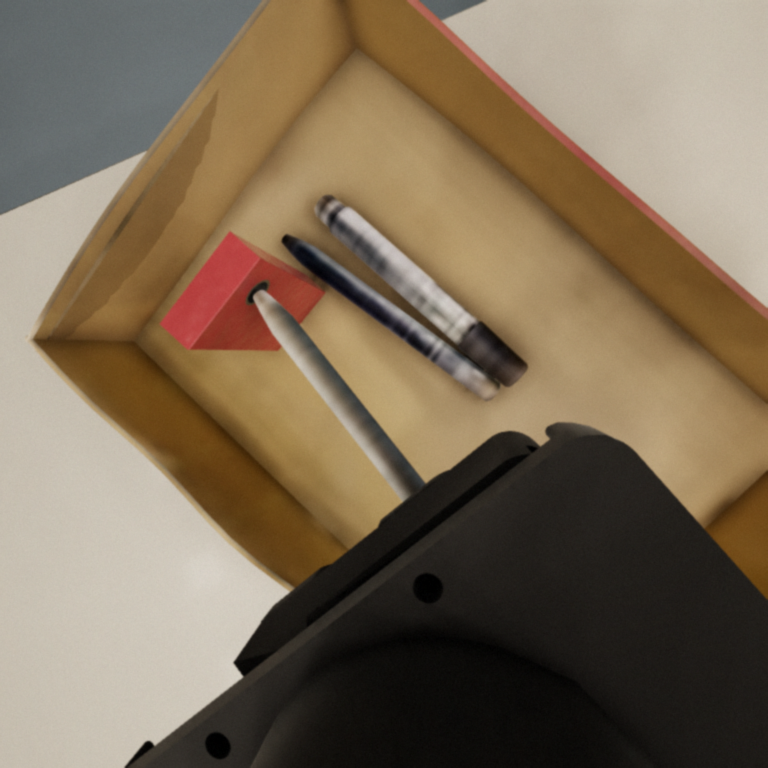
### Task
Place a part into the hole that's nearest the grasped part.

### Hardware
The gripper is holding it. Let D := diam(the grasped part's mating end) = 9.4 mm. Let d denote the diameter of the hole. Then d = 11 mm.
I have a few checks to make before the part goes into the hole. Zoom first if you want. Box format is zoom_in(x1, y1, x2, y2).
zoom_in(210, 270, 320, 380)
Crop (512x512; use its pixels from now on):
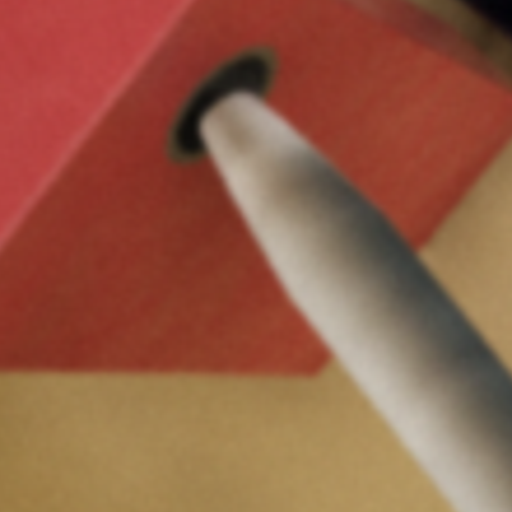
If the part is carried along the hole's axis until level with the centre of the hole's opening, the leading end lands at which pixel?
(207, 97)
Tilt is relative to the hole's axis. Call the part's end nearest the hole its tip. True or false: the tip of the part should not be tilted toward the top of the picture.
True
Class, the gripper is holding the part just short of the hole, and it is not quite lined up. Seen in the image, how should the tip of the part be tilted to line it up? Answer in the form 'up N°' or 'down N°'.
down 9°
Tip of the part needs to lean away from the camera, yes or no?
No
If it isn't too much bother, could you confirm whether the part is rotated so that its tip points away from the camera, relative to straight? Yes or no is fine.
Yes
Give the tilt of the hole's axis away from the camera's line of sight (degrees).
67°
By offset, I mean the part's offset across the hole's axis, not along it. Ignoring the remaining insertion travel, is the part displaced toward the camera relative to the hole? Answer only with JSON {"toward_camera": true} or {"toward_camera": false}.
{"toward_camera": true}
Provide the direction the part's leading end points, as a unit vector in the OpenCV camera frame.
[-0.62, -0.76, 0.18]
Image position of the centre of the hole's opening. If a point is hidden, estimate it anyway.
(222, 105)
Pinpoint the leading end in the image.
(228, 115)
